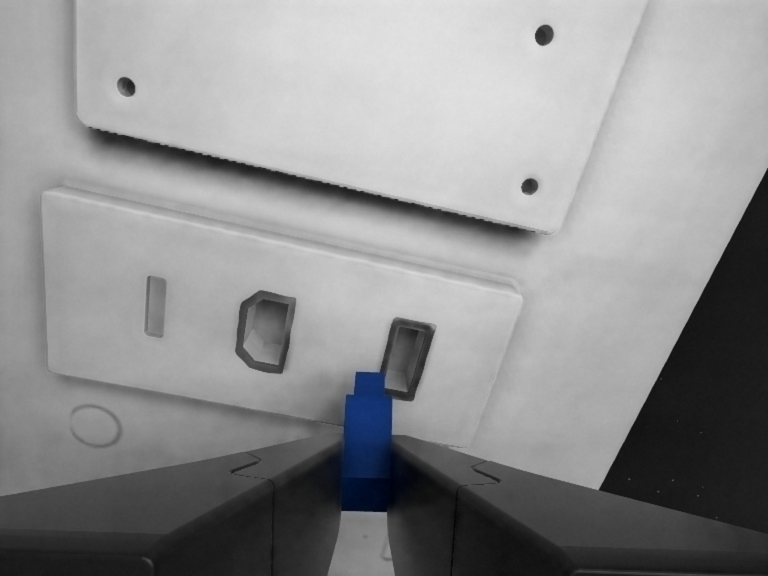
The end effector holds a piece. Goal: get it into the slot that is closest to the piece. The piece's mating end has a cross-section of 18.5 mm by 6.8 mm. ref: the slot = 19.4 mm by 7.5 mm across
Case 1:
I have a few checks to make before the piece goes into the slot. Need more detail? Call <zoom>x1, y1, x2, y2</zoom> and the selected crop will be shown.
<zoom>170, 250, 480, 560</zoom>
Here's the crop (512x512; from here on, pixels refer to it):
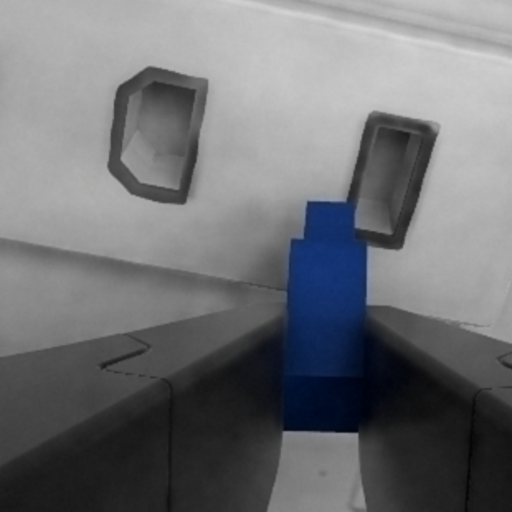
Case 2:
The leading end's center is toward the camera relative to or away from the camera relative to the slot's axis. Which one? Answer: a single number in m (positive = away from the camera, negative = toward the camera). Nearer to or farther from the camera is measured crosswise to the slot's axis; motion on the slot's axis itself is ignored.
0.005
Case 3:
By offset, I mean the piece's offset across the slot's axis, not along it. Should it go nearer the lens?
Yes
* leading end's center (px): [328, 251]
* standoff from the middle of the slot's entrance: 0.011 m
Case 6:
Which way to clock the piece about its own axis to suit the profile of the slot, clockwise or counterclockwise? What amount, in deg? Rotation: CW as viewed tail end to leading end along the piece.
clockwise, 11 deg
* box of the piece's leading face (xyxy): [304, 200, 354, 298]
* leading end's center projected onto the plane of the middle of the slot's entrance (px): [329, 211]
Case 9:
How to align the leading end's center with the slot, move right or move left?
right
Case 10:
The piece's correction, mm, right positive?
9 mm
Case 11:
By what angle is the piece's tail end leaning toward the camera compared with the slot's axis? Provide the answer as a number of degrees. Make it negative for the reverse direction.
-7
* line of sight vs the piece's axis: 42 deg
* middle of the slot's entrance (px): [386, 183]
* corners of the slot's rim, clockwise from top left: [378, 125], [425, 135], [394, 238], [349, 229]
